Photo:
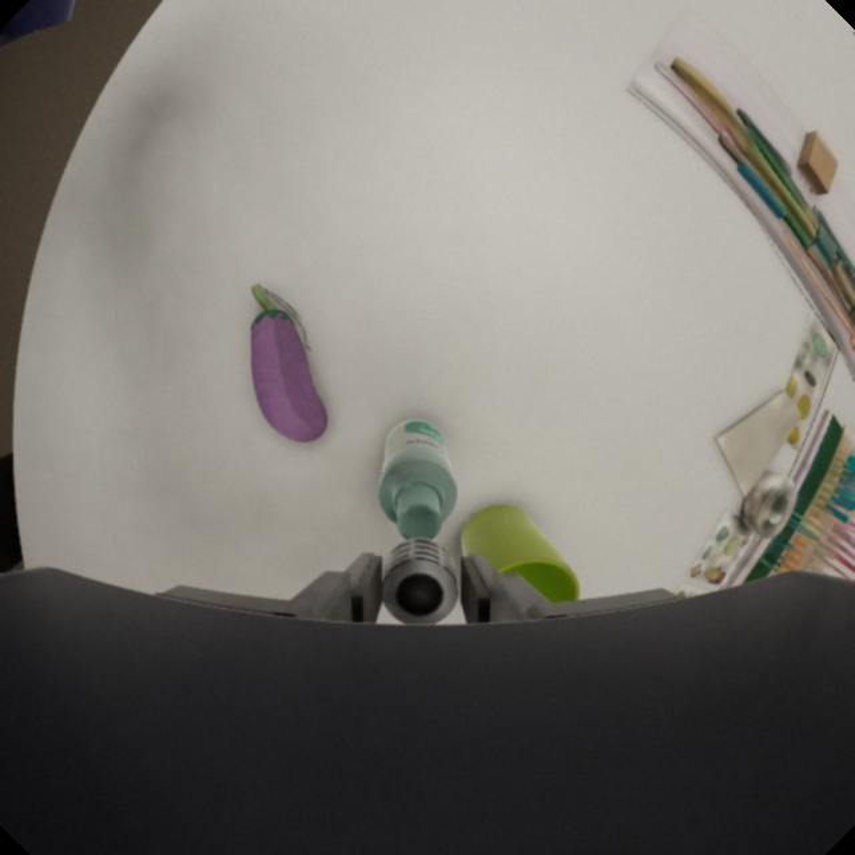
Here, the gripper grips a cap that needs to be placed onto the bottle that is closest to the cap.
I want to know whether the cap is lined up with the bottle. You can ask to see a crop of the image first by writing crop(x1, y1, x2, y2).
crop(320, 460, 510, 650)
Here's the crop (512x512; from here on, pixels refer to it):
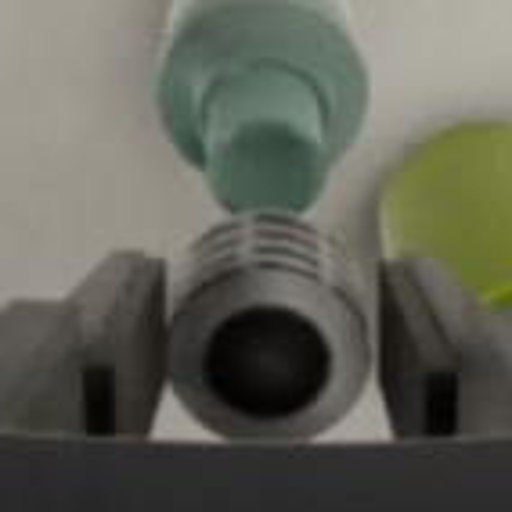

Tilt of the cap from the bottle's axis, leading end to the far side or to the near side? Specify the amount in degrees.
Far side, 14.8°

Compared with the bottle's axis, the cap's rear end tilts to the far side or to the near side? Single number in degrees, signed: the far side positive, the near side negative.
-14.8

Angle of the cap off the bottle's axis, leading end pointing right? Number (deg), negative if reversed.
0.7

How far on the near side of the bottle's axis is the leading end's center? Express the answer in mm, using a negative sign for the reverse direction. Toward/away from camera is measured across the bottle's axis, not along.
-4.8

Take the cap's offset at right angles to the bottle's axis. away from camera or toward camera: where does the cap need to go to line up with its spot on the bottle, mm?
toward camera, 4.8 mm
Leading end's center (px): (267, 298)
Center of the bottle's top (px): (266, 172)
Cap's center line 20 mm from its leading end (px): (267, 353)
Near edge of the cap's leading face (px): (264, 208)
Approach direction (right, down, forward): [-0.04, -0.26, 0.97]
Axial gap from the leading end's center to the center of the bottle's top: 29.7 mm
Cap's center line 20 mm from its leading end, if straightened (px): (271, 386)
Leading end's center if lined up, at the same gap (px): (270, 271)
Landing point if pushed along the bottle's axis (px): (263, 197)
